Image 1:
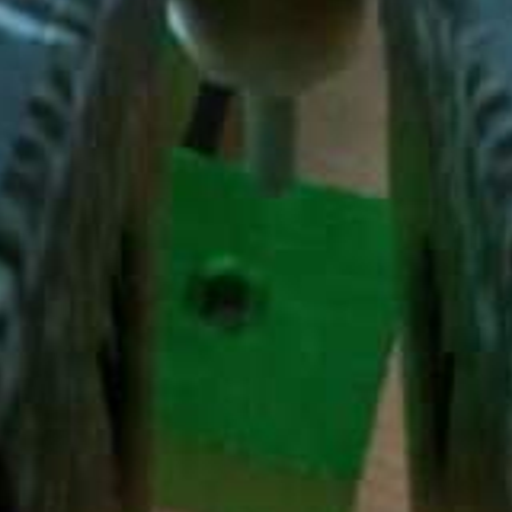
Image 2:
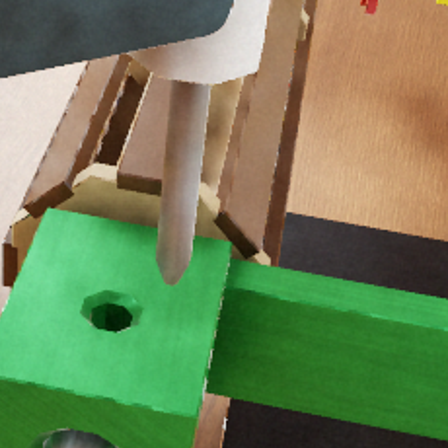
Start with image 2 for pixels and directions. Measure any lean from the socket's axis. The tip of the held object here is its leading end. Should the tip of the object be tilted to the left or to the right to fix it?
The tip should be tilted to the left.
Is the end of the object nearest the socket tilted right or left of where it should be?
right
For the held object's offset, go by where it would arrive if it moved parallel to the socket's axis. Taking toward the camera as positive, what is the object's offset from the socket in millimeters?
3.4 mm
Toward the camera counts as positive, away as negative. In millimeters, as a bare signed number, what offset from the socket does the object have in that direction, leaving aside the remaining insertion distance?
3.4
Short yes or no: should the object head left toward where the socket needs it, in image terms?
Yes
